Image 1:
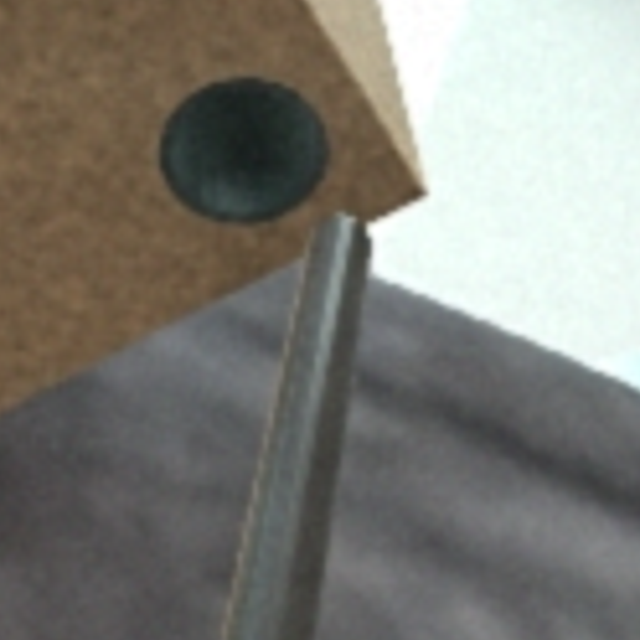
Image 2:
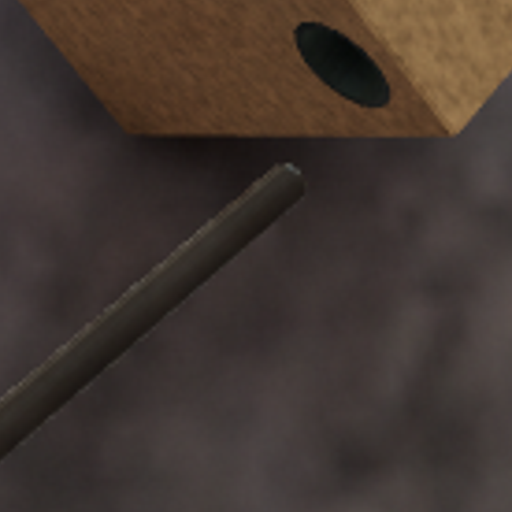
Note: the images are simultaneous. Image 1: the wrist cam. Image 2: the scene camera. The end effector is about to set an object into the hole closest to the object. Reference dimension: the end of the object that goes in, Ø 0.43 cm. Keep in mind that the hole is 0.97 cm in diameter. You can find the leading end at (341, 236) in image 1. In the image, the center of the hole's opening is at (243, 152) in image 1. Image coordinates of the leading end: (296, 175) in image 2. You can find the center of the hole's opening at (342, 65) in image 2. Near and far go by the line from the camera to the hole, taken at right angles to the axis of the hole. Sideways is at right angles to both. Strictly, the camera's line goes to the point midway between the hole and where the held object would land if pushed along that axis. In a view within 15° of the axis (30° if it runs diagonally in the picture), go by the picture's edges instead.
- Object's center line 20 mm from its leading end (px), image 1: (307, 429)
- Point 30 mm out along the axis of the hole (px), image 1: (264, 413)
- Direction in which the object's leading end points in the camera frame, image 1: [0.14, -0.71, 0.69]
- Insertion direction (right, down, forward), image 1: [-0.03, -0.72, 0.69]
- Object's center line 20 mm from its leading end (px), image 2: (141, 309)
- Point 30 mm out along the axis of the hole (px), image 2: (152, 283)
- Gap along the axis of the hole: 13.9 mm
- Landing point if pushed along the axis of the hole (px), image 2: (383, 74)
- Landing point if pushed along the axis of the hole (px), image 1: (325, 130)
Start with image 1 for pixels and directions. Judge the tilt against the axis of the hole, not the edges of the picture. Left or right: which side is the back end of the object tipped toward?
Left
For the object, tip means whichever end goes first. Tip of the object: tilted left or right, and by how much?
Right by 10°
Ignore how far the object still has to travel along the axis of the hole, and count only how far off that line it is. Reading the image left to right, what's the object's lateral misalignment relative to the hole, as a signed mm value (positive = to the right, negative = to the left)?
+5.6 mm
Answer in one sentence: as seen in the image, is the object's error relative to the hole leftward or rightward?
Its error is rightward.
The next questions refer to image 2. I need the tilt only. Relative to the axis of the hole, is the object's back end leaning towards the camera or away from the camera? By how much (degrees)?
6° away
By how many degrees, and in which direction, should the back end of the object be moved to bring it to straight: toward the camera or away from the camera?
6°, toward the camera
